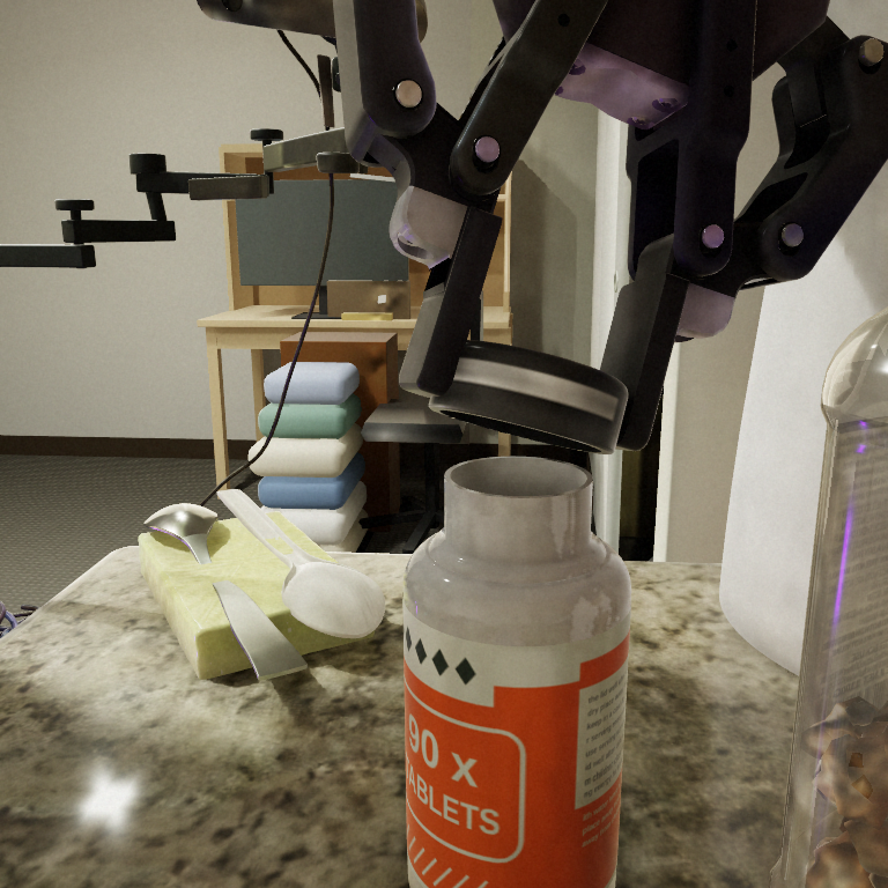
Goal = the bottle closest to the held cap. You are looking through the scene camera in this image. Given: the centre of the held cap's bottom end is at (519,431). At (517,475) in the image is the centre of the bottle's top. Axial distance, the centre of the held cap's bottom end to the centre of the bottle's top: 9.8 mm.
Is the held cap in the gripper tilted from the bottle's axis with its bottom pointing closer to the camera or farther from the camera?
Closer
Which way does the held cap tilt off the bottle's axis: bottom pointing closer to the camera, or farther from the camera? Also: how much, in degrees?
17° closer
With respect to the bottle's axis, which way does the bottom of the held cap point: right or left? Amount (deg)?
13° left
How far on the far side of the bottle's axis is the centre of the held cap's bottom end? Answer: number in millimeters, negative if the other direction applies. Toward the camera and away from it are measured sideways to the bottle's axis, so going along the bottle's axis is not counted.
-0.5
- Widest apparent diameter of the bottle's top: 148 px
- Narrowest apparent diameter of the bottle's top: 42 px
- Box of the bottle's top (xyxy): [443, 456, 591, 498]
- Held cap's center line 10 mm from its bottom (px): (531,385)
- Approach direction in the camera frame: [0.00, 0.97, 0.25]
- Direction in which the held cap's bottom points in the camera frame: [-0.25, 0.97, -0.03]
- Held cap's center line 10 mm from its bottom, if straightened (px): (520,384)
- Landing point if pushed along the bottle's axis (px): (518,476)
